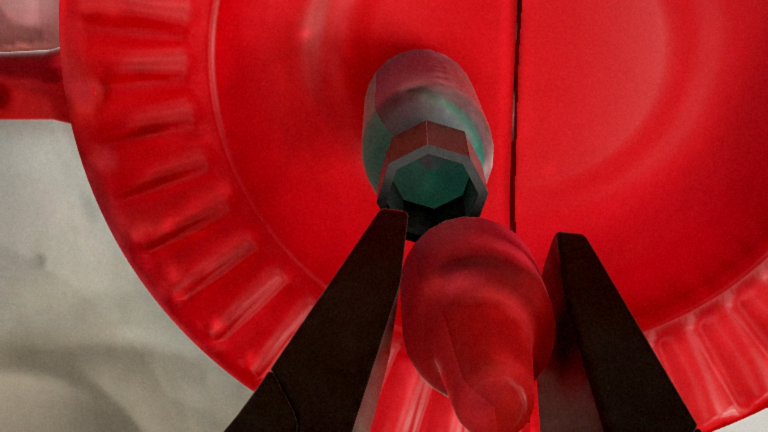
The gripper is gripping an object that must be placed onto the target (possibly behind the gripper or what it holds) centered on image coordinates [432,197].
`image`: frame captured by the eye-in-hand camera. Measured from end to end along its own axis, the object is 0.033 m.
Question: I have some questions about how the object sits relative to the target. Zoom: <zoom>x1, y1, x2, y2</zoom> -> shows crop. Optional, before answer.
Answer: <zoom>230, 22, 640, 432</zoom>
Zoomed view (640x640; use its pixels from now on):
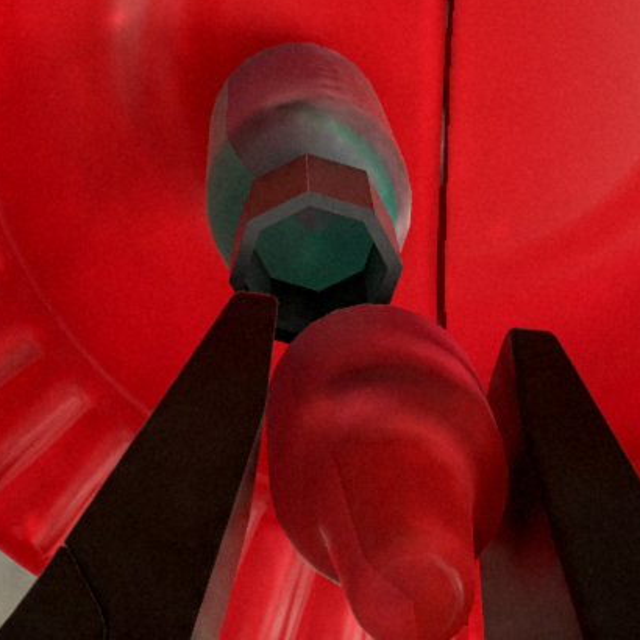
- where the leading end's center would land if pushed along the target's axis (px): (368, 370)
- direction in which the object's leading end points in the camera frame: [0.05, -0.32, 0.95]
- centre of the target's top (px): (316, 273)
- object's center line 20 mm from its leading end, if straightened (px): (389, 522)
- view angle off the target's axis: 21°
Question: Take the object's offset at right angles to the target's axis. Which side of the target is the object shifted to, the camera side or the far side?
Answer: The far side, 11.0 mm.
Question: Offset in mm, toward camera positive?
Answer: -11.0 mm
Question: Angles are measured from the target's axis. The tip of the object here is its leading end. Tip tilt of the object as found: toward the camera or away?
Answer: As found, the tip is tilted 4° away from the camera.
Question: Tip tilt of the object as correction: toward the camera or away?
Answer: As correction, the tip should be tilted 4° toward the camera.
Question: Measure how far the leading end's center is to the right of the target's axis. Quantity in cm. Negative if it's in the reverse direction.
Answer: +0.41
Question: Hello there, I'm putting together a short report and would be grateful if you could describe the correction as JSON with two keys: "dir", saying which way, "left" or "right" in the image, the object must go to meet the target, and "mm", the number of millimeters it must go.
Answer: {"dir": "left", "mm": 4.1}
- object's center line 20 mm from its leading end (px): (385, 508)
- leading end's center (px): (373, 409)
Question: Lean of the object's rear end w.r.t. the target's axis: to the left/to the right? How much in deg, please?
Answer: 0°
